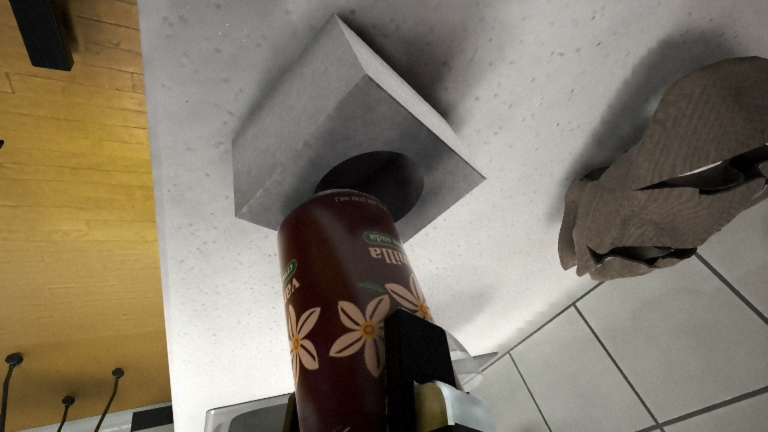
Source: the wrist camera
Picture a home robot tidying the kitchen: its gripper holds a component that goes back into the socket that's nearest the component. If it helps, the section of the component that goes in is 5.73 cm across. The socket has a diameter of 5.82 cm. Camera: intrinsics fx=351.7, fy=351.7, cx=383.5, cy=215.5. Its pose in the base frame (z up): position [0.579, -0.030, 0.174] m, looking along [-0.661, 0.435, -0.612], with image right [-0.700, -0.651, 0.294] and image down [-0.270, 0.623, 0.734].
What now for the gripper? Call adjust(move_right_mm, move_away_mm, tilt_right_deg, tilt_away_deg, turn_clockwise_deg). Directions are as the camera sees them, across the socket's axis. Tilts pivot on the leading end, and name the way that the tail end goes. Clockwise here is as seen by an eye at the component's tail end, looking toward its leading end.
adjust(21.5, -7.2, 0, 1, 0)

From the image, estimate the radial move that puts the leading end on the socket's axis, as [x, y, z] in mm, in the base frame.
[-8.1, -21.2, 0.0]

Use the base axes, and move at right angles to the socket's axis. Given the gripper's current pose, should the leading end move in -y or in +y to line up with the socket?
-y

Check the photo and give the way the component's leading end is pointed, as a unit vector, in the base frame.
[-0.01, 0.01, -1.00]

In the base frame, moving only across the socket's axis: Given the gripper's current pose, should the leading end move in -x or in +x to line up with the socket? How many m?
-x, 0.0081 m
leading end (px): [332, 221]
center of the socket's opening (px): [369, 197]
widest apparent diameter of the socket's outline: 117 px
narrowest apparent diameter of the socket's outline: 78 px
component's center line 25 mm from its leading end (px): [343, 261]
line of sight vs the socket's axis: 49°
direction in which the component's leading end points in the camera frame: [-0.29, -0.73, 0.62]
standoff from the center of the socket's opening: 0.0014 m
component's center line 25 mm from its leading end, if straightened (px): [343, 261]
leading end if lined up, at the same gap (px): [370, 199]
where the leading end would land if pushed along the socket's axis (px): [332, 219]
